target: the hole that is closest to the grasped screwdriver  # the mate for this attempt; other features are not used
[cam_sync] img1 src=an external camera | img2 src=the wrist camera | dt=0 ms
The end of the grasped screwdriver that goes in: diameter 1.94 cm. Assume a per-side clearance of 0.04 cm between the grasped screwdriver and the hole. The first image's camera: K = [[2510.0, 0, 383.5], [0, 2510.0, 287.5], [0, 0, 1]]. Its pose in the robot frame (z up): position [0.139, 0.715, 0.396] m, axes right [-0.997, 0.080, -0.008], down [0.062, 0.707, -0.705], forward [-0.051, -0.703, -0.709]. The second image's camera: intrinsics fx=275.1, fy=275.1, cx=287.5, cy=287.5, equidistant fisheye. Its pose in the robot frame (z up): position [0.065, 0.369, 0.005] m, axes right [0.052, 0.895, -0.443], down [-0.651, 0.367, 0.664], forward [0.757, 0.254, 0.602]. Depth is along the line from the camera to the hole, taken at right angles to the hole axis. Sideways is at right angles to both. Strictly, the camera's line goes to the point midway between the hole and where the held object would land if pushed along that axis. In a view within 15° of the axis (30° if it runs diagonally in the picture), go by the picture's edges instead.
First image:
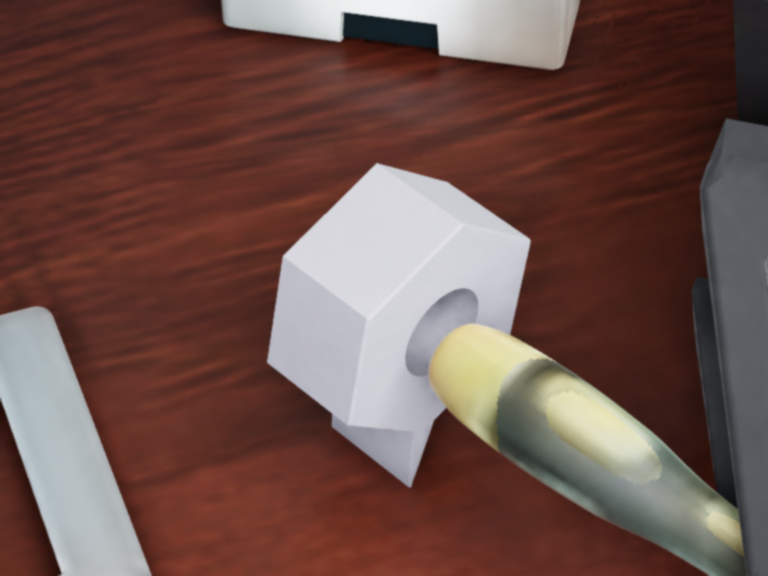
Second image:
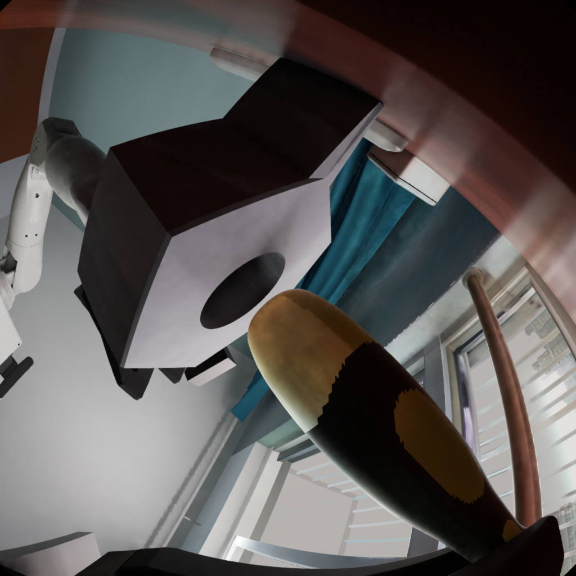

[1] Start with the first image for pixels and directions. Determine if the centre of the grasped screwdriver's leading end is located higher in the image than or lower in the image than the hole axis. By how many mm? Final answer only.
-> lower, 2.4 mm
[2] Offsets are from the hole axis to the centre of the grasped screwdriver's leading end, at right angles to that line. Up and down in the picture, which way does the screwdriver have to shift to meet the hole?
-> Up
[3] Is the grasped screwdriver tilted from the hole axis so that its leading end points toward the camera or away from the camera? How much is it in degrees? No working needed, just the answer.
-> toward, 6 degrees
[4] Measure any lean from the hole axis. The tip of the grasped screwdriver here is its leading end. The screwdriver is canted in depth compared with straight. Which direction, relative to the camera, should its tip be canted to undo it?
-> Away from the camera
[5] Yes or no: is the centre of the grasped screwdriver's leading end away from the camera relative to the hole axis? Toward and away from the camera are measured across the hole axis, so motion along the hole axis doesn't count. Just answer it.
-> no
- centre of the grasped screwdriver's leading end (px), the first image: (444, 349)
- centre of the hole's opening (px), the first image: (442, 332)
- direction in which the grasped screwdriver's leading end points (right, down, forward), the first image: [-0.75, -0.52, 0.42]
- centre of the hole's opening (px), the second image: (245, 293)
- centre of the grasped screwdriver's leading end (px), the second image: (270, 308)
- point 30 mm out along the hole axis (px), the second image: (355, 415)
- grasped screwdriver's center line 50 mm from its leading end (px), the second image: (443, 492)
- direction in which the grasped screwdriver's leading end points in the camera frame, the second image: [-0.64, -0.67, 0.38]
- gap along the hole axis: 4.4 mm
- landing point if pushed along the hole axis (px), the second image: (256, 292)
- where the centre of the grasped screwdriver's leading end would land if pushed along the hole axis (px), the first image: (428, 337)
